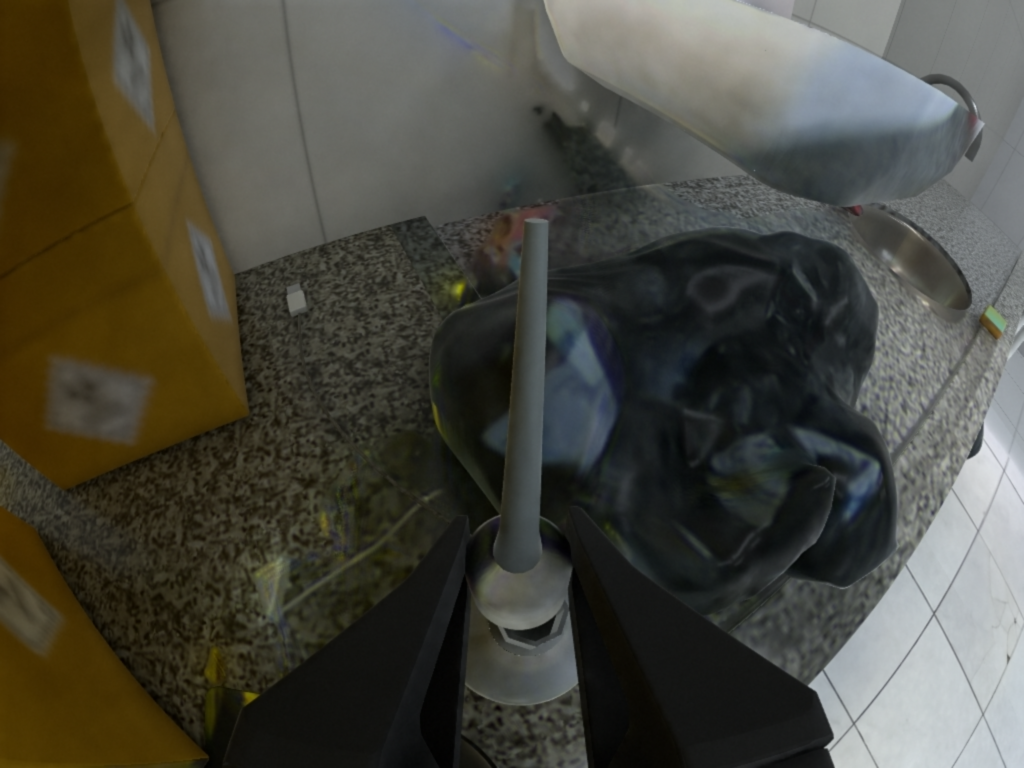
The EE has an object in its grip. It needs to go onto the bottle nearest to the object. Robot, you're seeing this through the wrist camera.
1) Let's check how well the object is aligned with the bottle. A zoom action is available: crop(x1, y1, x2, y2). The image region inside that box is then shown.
crop(440, 460, 690, 710)
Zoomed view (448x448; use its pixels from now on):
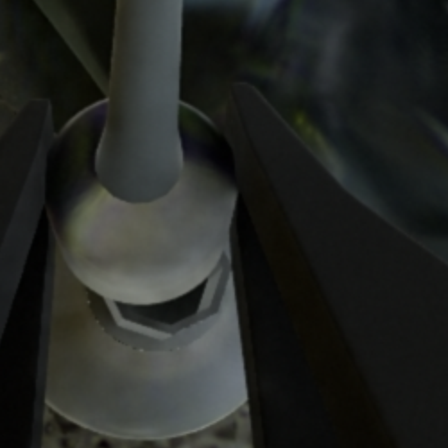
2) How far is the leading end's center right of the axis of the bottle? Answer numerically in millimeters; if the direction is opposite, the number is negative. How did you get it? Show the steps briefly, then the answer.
Leading end at (141, 223), bottle at (167, 271)
Gap along the axis ≈ 7.1 mm
Pushed straight on, it lands at (138, 232)
Its miss has a component of 28.6 px left
Scale that way ≈ 6.53 px/mm
Offset = 28.6 / 6.53 = 4.4 mm
Answer: -4.4
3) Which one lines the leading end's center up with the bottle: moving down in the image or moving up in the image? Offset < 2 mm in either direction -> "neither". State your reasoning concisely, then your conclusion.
Leading end at (141, 223), bottle at (167, 271)
Gap along the axis ≈ 7.1 mm
Pushed straight on, it lands at (138, 232)
Its miss has a component of 39.5 px up in the image
Scale that way ≈ 6.23 px/mm
Offset = 39.5 / 6.23 = 6.3 mm
Answer: down
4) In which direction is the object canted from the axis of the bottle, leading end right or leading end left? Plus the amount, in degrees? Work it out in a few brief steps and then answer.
Leading end at (141, 223)
50 mm back along its center line: (134, 54)
If it were straight, that would be at (186, 112)
The difference has a component of 49.9 px left
At about 10.75 px/mm, that's 49.9 / 10.75 = 4.6 mm
Its tail end leans asin(4.6 / 50) = 5° that way, so its leading end points right
Answer: 5° right
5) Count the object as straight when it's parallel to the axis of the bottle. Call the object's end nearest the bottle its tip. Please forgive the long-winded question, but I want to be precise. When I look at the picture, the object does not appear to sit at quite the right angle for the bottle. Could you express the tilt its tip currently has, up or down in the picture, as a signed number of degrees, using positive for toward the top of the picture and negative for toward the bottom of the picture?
-7°
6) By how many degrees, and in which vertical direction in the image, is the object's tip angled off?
7° down
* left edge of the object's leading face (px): (56, 223)
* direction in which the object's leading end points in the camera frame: [0.03, 0.69, 0.73]
